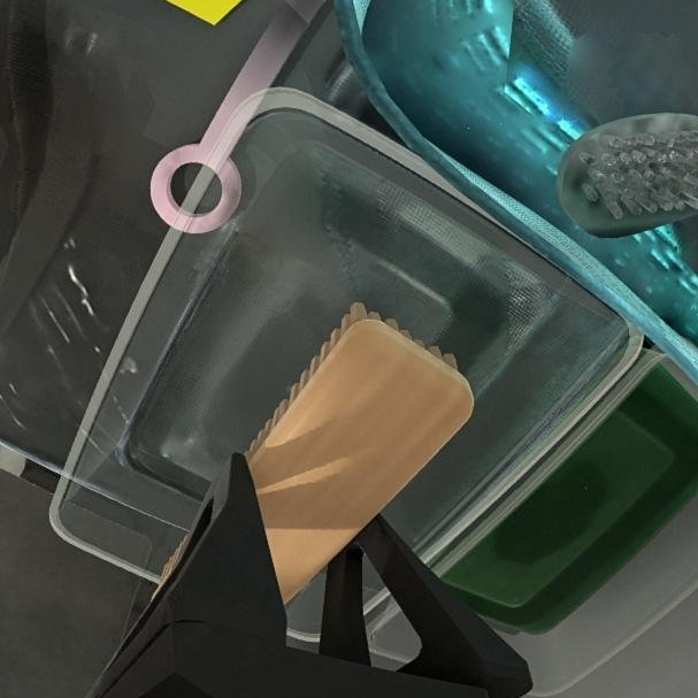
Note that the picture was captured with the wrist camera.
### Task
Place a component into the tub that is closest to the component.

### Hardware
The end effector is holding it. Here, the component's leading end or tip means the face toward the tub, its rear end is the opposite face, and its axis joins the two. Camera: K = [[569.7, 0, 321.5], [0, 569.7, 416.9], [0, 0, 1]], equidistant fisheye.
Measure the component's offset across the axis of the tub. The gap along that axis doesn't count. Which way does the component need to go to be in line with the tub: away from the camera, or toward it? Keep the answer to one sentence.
It needs to go toward the camera.

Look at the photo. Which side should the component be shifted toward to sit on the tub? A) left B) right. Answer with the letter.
B

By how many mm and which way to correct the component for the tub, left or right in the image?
4.6 mm right
